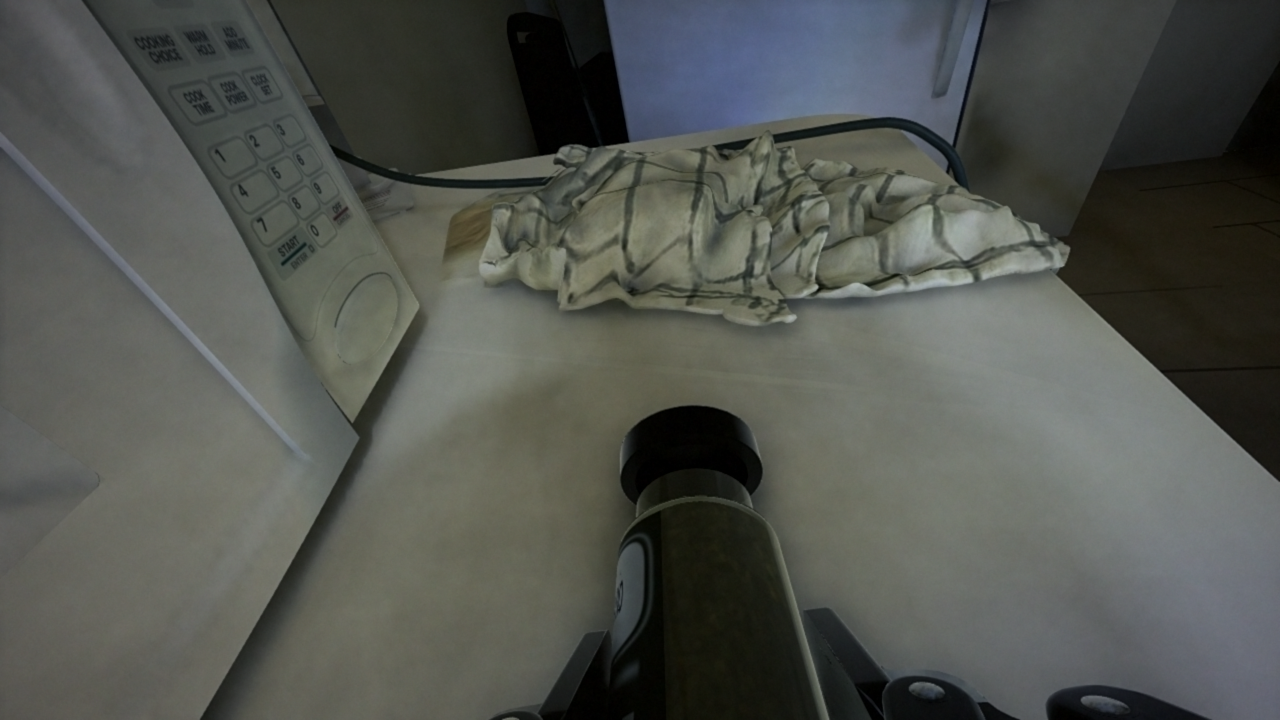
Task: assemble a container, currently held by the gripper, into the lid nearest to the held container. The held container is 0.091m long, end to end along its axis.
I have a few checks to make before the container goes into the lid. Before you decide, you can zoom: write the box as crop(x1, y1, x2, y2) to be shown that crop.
crop(530, 340, 910, 720)
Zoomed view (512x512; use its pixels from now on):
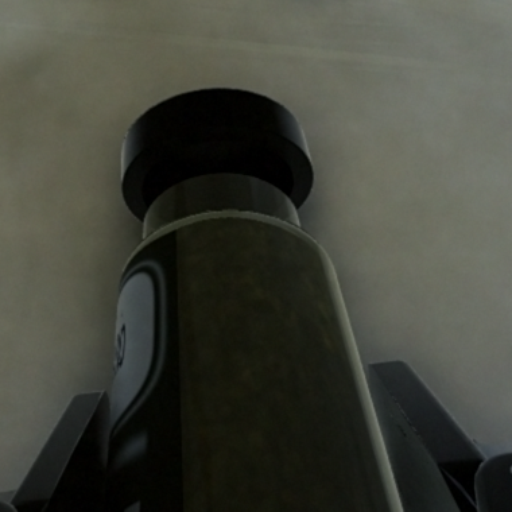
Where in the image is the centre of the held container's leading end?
(220, 229)
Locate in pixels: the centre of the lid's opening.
(217, 189)
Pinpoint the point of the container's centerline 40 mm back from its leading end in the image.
(240, 420)
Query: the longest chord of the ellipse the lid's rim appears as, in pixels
151 px
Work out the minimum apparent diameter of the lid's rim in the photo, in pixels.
89 px
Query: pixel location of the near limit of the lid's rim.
(211, 140)
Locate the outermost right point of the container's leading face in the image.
(298, 222)
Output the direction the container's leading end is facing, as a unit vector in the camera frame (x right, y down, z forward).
[0.02, -0.52, 0.85]
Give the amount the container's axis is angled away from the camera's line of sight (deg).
50°
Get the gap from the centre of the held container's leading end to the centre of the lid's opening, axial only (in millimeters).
8.3 mm
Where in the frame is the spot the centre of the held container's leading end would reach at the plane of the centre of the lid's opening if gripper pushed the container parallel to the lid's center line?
(216, 197)
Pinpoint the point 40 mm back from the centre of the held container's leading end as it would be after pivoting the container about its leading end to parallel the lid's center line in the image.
(245, 435)
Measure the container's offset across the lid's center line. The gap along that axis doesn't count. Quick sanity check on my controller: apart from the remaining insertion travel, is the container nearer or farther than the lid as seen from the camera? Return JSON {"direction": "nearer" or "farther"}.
{"direction": "farther"}
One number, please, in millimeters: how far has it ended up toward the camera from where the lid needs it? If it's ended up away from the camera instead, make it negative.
-3.1 mm
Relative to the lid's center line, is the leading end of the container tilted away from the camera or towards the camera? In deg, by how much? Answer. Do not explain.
Away, 9°
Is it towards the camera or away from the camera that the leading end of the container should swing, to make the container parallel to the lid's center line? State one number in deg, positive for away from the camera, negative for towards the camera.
-9
